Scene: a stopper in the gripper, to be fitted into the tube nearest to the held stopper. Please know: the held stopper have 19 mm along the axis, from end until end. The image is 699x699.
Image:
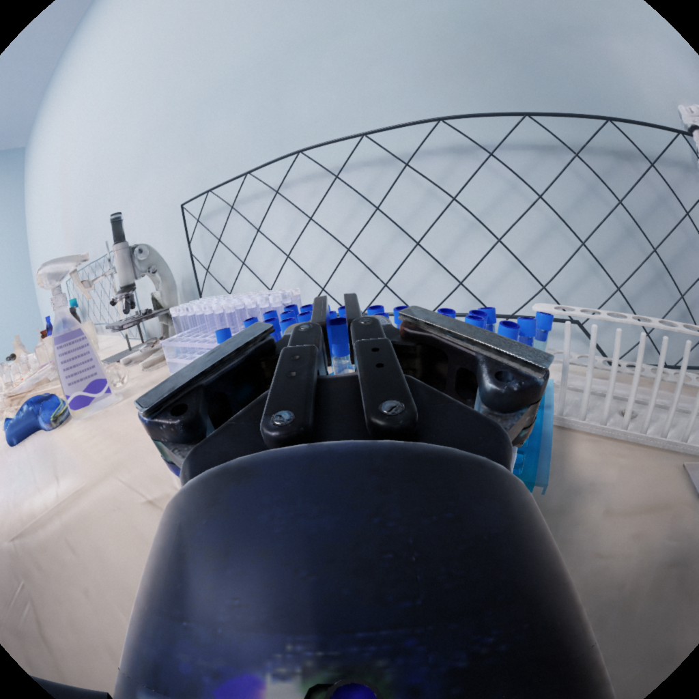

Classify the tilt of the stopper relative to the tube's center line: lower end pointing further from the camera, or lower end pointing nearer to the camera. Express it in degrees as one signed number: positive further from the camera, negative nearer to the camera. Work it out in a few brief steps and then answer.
If it were straight, the stopper would be seen about 70° from end-on
It's seen about 67° from end-on
Its top leans 70 - 67 = 3° nearer to the camera, so its lower end points further from the camera
Final answer: 3
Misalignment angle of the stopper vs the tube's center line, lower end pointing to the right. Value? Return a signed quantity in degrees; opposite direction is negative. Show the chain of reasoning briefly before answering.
Lower end at (342, 353)
10 mm back along its center line: (339, 336)
If it were straight, that would be at (339, 336)
The difference has a component of 0.1 px to the right
At about 1.86 px/mm, that's 0.1 / 1.86 = 0.1 mm
Its top leans asin(0.1 / 10) = 1° that way, so its lower end points to the left
Final answer: -1
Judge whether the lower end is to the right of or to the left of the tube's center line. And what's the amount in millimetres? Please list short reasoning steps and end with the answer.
Lower end at (342, 353), tube at (342, 358)
Gap along the axis ≈ 2.7 mm
Pushed straight in, it lands at (342, 358)
Its miss has a component of 0.2 px to the right
Scale that way ≈ 1.82 px/mm
Offset = 0.2 / 1.82 = 0.1 mm
Final answer: 0.1 mm right
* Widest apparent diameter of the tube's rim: 18 px
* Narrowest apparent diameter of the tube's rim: 6 px
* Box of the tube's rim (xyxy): [333, 354, 351, 361]
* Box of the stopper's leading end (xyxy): [333, 350, 351, 357]
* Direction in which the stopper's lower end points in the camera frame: [0.11, 0.92, 0.38]
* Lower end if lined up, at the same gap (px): (341, 353)
